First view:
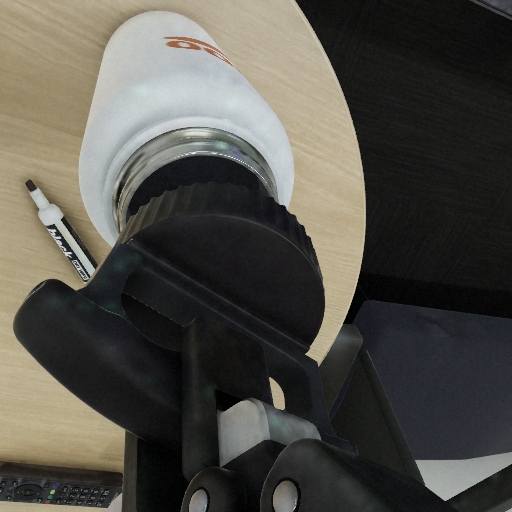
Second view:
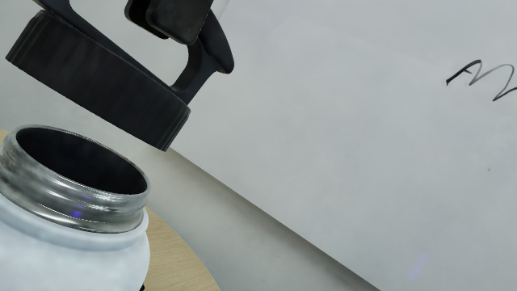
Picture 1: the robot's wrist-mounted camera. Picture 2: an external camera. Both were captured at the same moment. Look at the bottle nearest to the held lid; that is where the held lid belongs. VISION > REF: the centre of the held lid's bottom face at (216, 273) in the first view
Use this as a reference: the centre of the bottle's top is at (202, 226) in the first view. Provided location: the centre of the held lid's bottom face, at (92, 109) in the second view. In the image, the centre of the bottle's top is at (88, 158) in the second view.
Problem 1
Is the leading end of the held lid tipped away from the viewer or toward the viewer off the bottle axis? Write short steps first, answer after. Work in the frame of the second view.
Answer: If it were straight, the held lid would be seen about 78° from end-on
It's seen about 87° from end-on
Its back end leans 87 - 78 = 9° away from the viewer, so its leading end points toward the viewer
Answer: toward
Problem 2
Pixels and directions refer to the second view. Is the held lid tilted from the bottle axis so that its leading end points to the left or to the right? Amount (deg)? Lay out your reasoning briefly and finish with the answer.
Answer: Leading end at (92, 109)
30 mm back along its center line: (132, 48)
If it were straight, that would be at (126, 44)
The difference has a component of 6.9 px to the right
At about 2.68 px/mm, that's 6.9 / 2.68 = 2.6 mm
Its back end leans asin(2.6 / 30) = 5° that way, so its leading end points to the left
Answer: left, 5 degrees
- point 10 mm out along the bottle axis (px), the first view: (206, 240)
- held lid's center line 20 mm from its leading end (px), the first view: (213, 311)
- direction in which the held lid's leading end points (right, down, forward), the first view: [-0.03, -0.55, 0.83]
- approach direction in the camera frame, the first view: [-0.22, -0.55, 0.81]
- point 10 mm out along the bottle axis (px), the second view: (99, 137)
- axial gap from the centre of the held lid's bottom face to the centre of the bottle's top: 19.1 mm
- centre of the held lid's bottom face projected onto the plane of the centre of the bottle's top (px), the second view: (70, 149)
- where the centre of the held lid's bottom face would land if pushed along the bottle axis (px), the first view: (208, 243)
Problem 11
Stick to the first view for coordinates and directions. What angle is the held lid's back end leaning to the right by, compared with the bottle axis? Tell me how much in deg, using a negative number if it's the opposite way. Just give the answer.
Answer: -11
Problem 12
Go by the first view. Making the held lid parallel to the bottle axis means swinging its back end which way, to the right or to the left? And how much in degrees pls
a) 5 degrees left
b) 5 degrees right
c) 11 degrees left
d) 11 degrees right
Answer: d
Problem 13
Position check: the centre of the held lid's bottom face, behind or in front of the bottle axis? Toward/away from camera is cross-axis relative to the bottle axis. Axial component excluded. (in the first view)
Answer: behind
